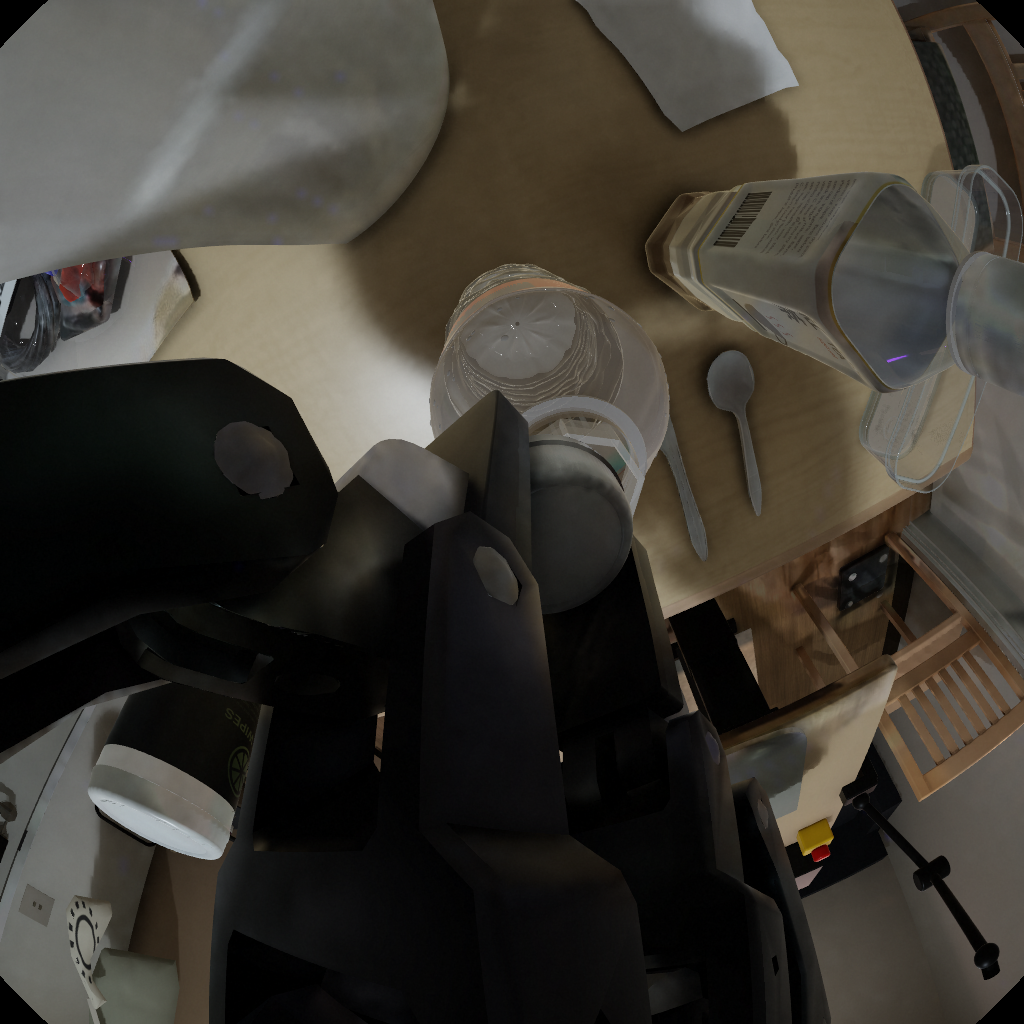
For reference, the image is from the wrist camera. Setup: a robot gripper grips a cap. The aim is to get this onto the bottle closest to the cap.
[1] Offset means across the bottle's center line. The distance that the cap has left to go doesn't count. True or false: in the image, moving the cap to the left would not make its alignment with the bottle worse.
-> False

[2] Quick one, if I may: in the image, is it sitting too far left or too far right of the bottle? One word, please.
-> left

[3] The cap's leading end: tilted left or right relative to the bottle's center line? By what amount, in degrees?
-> 10.2 deg left

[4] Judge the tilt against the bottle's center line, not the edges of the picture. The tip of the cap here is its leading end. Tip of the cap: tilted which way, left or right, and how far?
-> 10.2° to the left

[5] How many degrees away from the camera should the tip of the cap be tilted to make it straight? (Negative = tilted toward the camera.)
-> -3.8°
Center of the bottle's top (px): (579, 494)
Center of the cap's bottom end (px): (538, 516)
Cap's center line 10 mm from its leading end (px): (554, 545)
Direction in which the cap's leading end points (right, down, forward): [-0.20, -0.42, 0.88]
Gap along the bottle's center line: 5 mm
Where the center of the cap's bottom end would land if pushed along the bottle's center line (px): (535, 501)
